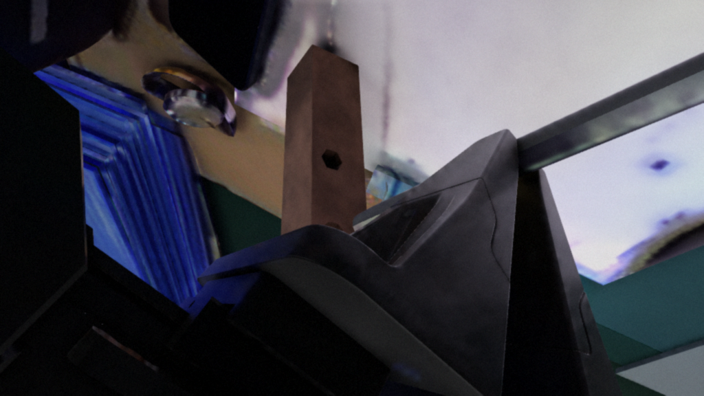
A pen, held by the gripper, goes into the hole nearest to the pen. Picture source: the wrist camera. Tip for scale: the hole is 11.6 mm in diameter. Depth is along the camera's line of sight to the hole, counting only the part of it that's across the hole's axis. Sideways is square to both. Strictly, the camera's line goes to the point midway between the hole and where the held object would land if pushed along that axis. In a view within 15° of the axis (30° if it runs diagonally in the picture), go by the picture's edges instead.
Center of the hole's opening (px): [333, 234]
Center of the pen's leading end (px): [360, 226]
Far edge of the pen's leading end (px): [368, 222]
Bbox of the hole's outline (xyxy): [321, 222, 344, 248]
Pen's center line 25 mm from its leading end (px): [404, 207]
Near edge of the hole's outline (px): [323, 240]
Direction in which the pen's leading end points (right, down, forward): [-0.58, 0.31, 0.75]
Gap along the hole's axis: 18 mm
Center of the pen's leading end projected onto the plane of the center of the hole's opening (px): [336, 239]
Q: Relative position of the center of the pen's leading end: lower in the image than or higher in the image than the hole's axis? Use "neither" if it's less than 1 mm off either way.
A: Lower
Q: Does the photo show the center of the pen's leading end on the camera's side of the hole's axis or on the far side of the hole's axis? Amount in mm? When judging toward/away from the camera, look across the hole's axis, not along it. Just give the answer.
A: 0 mm
